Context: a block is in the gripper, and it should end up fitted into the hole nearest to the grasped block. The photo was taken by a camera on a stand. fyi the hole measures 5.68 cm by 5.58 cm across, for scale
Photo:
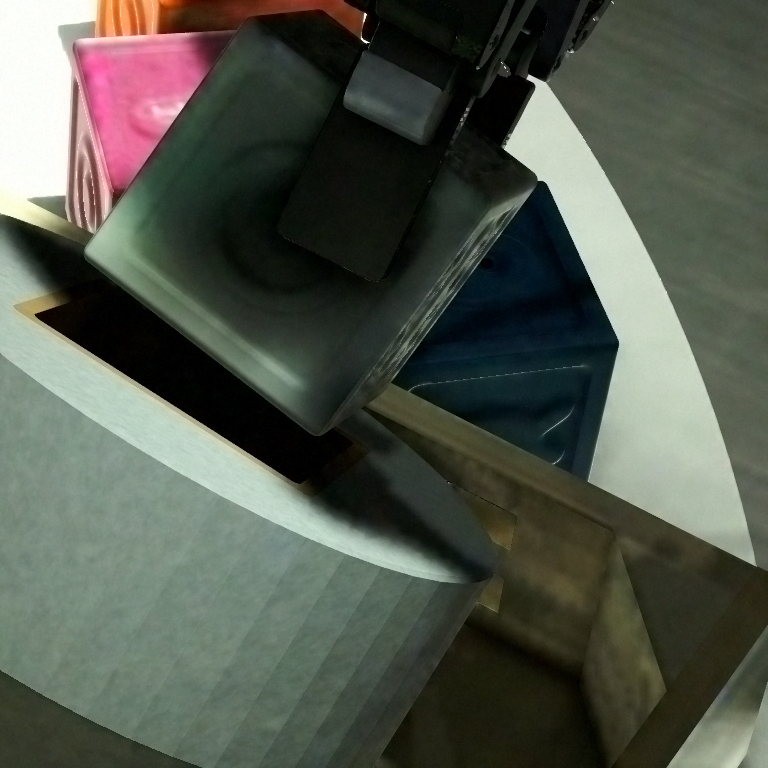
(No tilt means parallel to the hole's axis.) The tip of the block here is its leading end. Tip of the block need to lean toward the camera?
Yes
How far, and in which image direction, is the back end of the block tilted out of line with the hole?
5° to the right
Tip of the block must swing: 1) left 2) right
2
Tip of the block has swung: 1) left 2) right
1
